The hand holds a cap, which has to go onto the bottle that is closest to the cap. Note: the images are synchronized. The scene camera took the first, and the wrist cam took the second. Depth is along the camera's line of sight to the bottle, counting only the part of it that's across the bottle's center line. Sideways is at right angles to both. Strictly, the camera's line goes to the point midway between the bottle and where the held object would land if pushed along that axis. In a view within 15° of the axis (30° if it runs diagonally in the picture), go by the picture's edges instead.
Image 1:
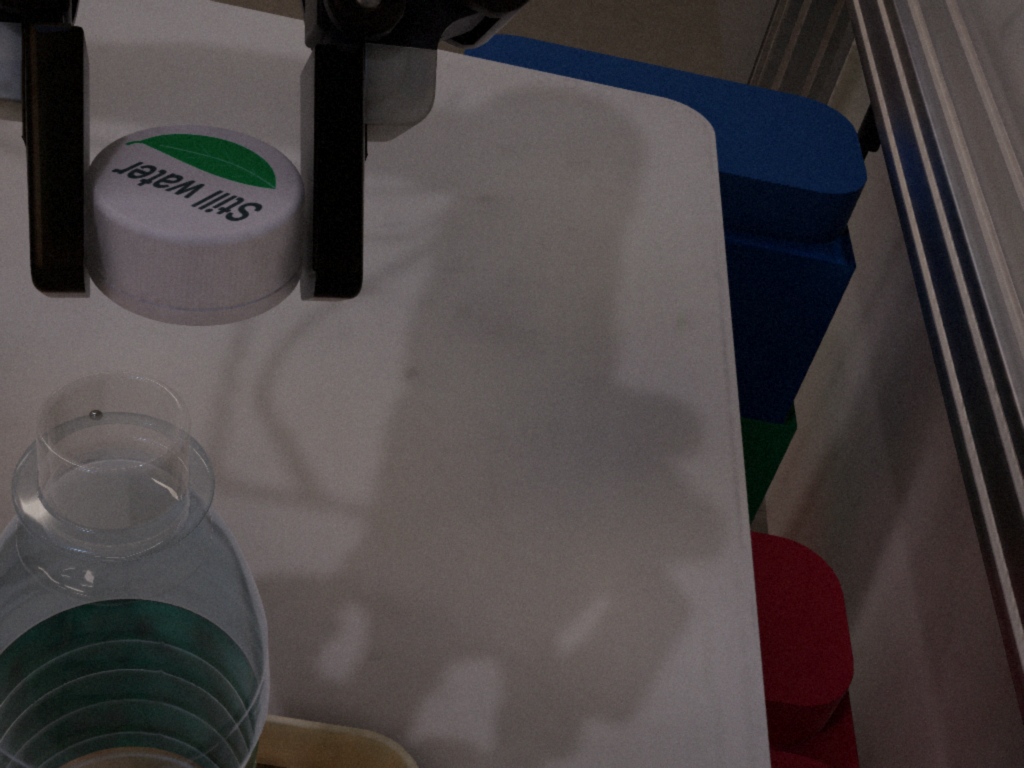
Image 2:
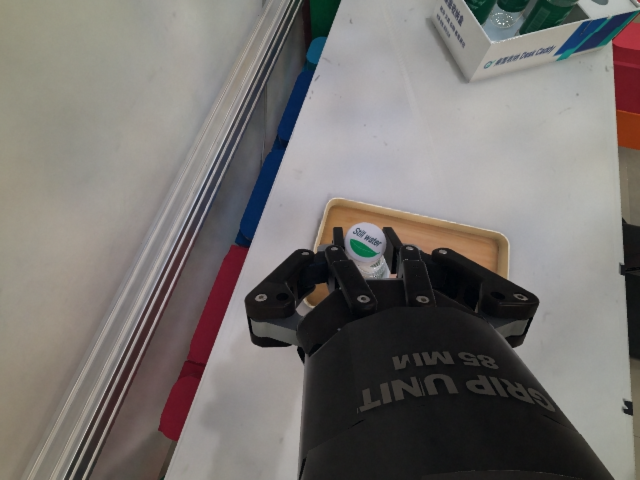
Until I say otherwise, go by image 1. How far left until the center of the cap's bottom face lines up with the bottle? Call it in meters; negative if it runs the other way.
+0.0126

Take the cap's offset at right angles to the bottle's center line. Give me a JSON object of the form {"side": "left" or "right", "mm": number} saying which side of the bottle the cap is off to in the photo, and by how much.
{"side": "right", "mm": 12.6}

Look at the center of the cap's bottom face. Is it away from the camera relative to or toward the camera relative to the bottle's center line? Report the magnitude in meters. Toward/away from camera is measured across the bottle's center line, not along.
away, 0.0011 m

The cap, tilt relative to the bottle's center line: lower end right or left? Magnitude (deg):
right, 1°

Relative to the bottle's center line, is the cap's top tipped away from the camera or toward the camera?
away

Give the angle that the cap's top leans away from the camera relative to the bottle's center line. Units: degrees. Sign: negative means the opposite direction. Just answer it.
+2
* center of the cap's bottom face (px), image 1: [196, 260]
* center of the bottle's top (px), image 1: [114, 419]
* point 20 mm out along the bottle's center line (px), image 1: [112, 331]
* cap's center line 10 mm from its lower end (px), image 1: [197, 207]
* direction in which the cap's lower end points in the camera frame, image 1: [-0.17, 0.74, 0.65]
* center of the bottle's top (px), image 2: [371, 255]
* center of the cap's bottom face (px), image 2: [362, 246]
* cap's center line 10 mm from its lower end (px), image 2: [364, 243]
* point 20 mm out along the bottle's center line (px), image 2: [375, 250]
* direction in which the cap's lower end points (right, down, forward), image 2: [0.02, 0.27, 0.96]
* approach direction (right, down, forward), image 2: [0.04, 0.30, 0.95]
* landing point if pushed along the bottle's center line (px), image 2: [358, 256]
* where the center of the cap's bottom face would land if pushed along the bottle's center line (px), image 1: [190, 414]
